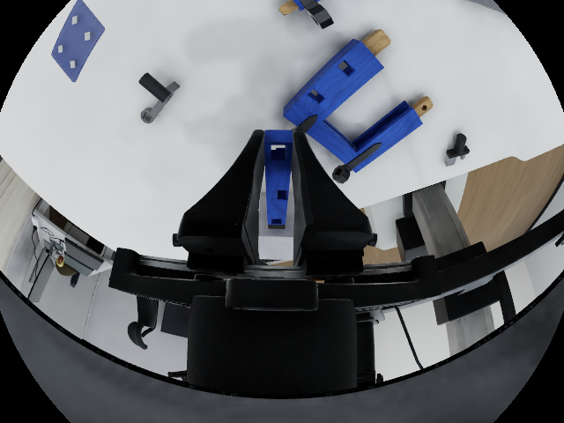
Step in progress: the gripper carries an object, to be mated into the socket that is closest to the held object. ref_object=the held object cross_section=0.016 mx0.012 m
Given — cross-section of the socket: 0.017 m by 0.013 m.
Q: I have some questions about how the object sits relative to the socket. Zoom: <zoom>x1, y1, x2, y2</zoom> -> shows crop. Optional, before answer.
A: <zoom>230, 160, 330, 260</zoom>
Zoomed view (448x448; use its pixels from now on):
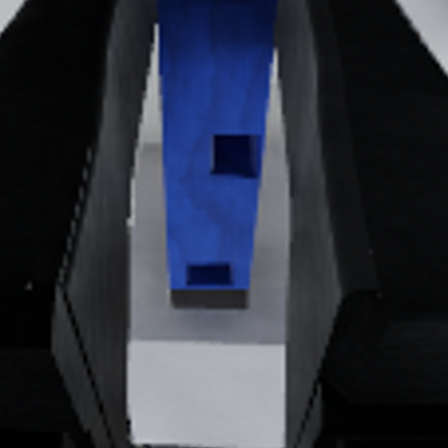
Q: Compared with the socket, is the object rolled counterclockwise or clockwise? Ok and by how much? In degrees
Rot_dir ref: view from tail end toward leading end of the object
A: 3° counterclockwise
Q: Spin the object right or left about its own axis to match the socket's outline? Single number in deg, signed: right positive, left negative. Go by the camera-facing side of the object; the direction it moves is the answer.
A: -3
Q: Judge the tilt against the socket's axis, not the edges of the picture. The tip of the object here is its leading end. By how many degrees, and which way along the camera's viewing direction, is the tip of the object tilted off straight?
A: 6° away from the camera
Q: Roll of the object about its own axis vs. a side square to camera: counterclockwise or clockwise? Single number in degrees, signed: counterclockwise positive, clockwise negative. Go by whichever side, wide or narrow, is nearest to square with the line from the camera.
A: 2
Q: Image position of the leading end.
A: (208, 264)
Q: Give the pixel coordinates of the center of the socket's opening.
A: (208, 282)
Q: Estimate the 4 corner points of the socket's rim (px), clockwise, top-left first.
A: (169, 256), (249, 258), (248, 310), (165, 307)
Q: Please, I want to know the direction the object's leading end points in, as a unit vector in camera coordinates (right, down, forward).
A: [-0.04, 0.53, 0.85]
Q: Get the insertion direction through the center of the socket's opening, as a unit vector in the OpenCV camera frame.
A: [-0.03, 0.62, 0.79]
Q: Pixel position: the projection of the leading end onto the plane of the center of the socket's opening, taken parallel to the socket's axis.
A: (208, 284)
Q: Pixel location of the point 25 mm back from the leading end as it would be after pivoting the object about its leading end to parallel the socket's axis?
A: (210, 182)
